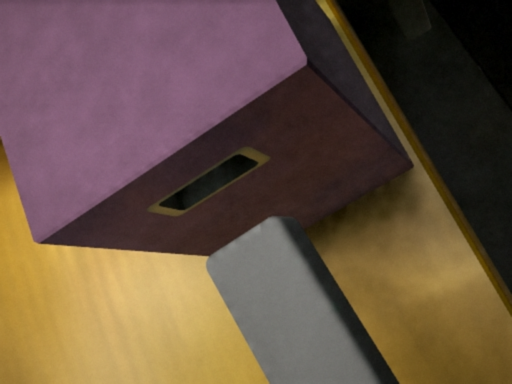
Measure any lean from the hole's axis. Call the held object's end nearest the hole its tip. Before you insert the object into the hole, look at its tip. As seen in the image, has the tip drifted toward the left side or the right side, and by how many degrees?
The left side, 5.8 degrees
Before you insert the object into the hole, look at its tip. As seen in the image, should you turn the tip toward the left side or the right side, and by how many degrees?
The right side, 5.8 degrees
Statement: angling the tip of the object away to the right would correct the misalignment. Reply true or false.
true
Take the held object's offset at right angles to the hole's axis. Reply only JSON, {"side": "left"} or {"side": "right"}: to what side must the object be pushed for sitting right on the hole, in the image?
{"side": "left"}
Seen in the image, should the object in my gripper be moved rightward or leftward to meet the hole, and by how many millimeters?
Leftward, 2.0 mm
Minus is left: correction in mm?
-2.0 mm
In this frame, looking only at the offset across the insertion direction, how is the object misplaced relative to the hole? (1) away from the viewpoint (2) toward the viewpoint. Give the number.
1
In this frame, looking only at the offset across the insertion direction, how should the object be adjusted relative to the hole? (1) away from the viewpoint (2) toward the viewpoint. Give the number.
2
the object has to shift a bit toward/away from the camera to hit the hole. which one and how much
toward, 1.6 mm
